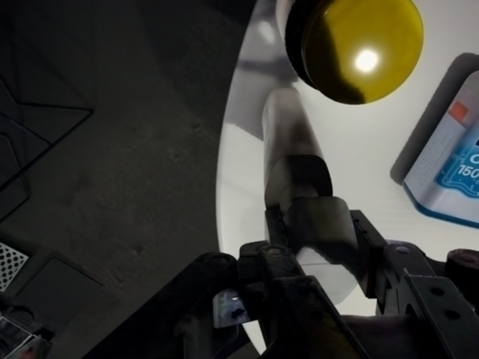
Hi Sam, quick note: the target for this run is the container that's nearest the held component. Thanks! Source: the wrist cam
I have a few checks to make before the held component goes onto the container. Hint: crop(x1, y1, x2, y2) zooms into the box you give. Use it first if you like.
crop(250, 160, 380, 290)
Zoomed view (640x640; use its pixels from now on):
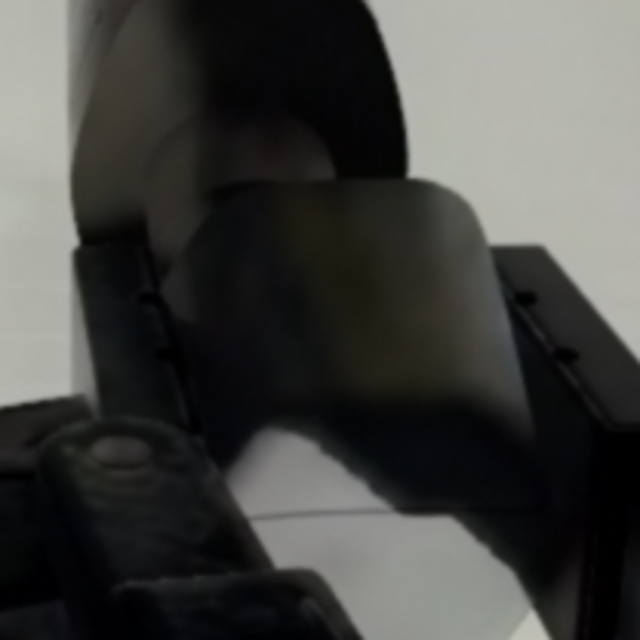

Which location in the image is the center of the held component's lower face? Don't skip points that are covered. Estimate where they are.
(316, 359)

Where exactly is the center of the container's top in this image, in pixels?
(255, 263)

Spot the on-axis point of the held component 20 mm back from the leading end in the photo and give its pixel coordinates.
(357, 555)

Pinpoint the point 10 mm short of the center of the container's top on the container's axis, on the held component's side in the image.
(269, 334)

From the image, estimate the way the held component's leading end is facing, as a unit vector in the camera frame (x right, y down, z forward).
[-0.01, -0.68, 0.73]

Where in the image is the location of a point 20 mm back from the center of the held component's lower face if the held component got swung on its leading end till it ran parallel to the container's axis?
(352, 524)

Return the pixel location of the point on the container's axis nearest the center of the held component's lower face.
(264, 308)

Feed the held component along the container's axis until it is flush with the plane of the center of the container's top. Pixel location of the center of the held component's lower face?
(306, 313)

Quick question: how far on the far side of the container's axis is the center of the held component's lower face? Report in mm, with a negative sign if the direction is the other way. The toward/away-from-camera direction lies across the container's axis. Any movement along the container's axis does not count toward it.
6.7

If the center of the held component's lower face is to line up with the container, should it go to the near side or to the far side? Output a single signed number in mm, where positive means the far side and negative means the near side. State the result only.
-6.7

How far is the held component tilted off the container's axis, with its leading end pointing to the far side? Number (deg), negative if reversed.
-11

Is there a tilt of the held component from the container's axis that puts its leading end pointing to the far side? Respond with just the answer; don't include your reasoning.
No
